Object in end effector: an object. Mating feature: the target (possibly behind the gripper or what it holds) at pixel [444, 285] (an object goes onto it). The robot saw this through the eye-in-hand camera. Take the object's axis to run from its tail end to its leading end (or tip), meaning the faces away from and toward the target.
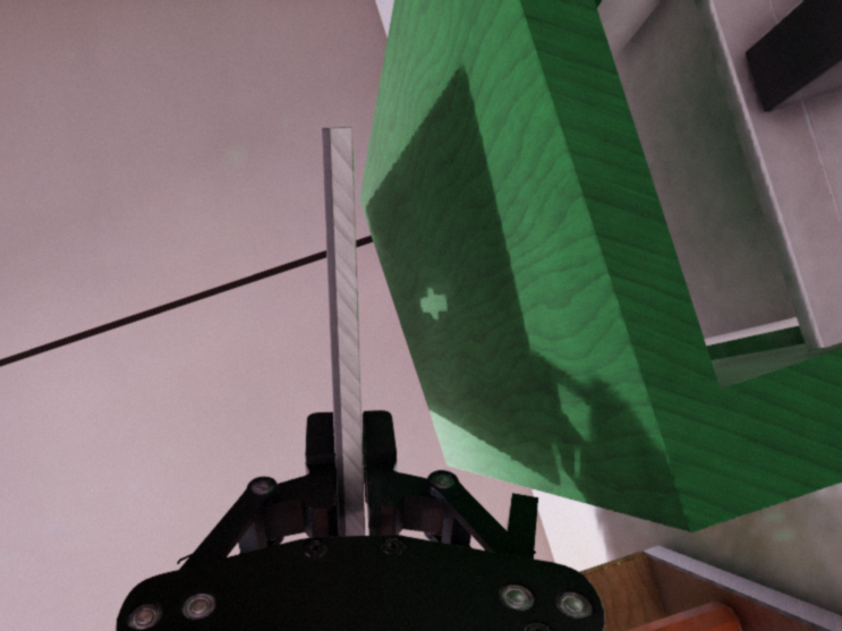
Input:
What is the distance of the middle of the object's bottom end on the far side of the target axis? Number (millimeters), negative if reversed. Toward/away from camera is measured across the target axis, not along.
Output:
19.9
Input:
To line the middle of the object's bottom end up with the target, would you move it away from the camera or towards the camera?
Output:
Towards
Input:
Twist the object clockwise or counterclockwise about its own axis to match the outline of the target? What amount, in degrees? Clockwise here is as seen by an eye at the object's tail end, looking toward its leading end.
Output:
12 degrees counterclockwise
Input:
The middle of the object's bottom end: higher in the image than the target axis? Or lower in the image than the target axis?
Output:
Lower
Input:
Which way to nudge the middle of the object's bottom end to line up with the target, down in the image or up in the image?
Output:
Up
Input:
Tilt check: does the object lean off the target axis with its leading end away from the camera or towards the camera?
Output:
Towards
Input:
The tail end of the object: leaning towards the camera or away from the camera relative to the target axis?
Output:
Away
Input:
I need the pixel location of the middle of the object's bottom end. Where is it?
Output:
(353,344)
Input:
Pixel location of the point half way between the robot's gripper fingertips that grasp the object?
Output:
(349,434)
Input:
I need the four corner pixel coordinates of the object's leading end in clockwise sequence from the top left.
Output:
(352,126), (366,579), (353,435), (346,221)
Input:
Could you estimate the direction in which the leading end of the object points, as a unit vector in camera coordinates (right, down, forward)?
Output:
[1.00, -0.04, -0.03]
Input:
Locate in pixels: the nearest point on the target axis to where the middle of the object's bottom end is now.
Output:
(350,316)
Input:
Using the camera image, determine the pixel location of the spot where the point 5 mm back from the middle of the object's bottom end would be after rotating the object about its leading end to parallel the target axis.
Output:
(340,348)
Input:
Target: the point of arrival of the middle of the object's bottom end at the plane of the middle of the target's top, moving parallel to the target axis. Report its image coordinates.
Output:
(439,315)
